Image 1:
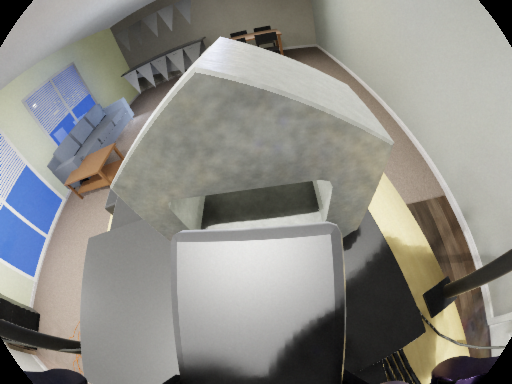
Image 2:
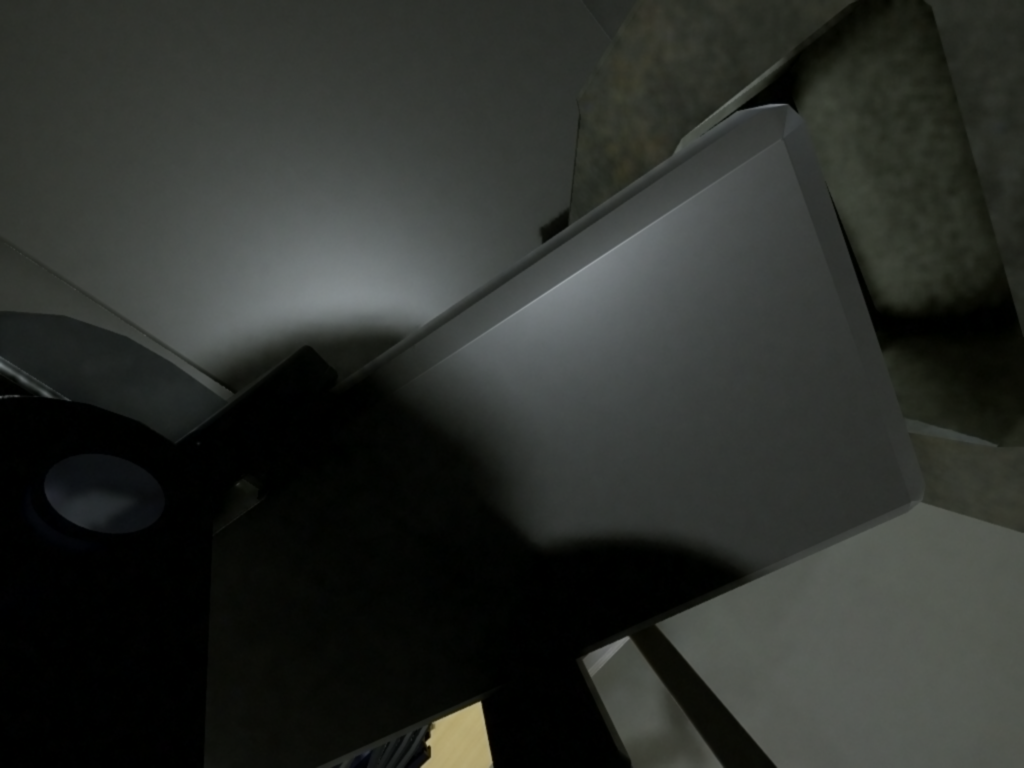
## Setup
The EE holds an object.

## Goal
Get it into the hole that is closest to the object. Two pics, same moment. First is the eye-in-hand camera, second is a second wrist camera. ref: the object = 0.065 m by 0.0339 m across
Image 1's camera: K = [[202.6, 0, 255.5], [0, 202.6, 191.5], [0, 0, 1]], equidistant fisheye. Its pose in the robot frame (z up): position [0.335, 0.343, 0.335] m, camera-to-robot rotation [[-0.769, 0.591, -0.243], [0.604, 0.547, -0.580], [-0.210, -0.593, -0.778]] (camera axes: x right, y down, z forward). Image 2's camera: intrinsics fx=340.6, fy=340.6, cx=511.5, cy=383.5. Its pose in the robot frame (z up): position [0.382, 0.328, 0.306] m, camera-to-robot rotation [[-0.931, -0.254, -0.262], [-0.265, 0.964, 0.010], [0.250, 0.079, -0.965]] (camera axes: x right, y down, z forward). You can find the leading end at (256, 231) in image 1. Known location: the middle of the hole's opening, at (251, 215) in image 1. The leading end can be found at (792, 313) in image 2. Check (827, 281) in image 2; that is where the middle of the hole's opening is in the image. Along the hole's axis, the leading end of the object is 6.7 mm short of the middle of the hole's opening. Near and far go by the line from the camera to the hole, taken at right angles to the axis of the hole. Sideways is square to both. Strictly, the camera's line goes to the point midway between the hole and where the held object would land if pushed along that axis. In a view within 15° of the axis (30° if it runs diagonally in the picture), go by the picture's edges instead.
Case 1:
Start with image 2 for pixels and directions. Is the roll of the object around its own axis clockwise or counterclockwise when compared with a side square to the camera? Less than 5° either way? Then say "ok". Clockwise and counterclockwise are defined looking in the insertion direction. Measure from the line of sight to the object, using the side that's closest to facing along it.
clockwise

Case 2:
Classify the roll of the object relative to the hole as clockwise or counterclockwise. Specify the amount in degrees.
1° clockwise

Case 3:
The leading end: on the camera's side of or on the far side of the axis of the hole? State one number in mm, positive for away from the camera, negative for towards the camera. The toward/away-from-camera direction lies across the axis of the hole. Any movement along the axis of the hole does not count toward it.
2.5

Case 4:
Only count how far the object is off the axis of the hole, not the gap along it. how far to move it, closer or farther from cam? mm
closer, 2.5 mm

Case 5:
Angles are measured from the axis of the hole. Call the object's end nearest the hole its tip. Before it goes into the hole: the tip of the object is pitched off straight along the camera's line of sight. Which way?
Toward the lens

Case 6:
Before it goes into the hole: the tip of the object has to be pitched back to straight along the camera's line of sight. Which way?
Away from the lens

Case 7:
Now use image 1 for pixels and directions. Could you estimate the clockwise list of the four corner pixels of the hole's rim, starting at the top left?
(163, 201), (334, 178), (325, 224), (198, 238)

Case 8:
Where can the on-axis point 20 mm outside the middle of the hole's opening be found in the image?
(252, 260)

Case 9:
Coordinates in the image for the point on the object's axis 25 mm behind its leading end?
(258, 290)

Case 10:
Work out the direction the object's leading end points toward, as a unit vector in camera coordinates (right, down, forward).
[-0.04, -0.95, 0.31]

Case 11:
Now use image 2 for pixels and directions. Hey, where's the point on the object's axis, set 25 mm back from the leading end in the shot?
(660, 387)

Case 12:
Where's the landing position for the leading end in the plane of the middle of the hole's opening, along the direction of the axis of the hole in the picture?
(817, 290)

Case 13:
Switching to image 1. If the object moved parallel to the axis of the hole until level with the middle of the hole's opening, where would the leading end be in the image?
(255, 217)
